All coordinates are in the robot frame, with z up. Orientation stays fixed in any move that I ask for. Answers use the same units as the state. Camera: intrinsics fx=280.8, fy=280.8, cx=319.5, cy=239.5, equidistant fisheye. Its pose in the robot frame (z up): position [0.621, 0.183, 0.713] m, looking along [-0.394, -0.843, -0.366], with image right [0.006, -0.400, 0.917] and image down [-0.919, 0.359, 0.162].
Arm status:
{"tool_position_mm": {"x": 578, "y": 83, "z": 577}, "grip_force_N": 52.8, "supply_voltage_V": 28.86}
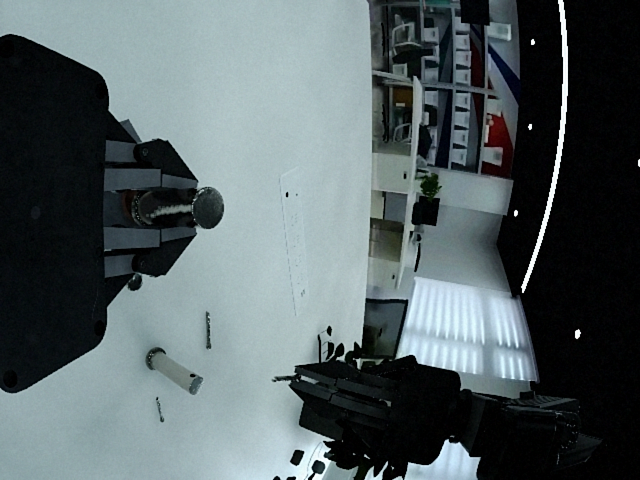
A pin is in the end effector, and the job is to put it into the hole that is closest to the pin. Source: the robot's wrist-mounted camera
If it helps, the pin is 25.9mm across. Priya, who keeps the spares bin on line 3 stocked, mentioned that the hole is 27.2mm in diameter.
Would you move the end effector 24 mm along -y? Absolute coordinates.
{"x": 578, "y": 59, "z": 577}
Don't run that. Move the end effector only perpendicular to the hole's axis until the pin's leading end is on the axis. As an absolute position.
{"x": 581, "y": 79, "z": 577}
